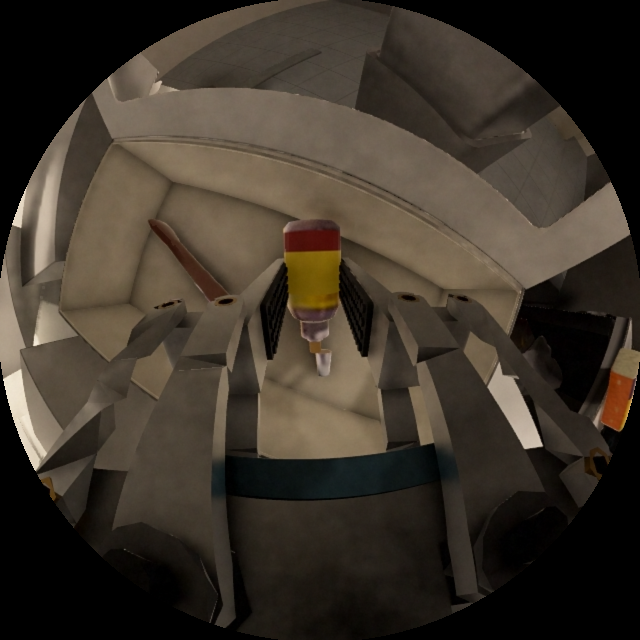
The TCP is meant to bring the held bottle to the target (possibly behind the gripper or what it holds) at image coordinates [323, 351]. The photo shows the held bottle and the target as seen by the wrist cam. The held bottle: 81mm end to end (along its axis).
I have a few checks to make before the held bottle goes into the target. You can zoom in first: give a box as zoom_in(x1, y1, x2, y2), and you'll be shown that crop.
zoom_in(250, 290, 350, 390)
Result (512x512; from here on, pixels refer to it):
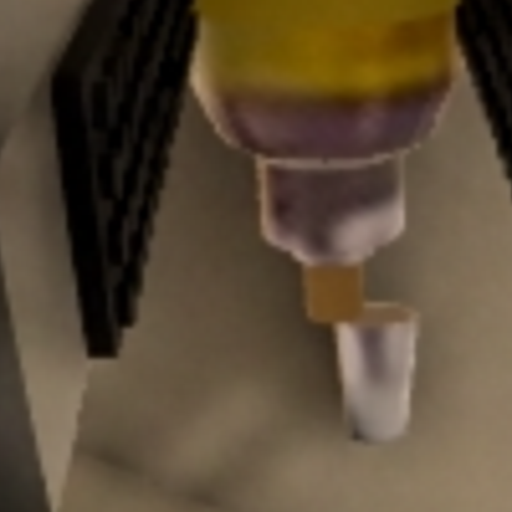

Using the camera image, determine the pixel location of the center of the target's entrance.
[375, 315]

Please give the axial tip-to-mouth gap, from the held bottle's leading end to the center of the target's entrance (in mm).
0.8

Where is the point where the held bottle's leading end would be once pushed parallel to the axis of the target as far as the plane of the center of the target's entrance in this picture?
[335, 316]

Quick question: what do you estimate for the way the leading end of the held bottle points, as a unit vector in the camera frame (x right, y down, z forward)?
[0.02, 0.94, 0.33]

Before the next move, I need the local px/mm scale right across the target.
7.8

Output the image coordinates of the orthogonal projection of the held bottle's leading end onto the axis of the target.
[375, 309]

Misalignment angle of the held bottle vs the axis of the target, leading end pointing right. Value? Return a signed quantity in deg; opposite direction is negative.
1

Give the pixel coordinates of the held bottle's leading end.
[335, 310]

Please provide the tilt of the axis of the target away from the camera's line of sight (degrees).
73

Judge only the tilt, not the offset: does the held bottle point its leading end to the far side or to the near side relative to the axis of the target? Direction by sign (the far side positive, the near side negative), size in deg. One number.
10
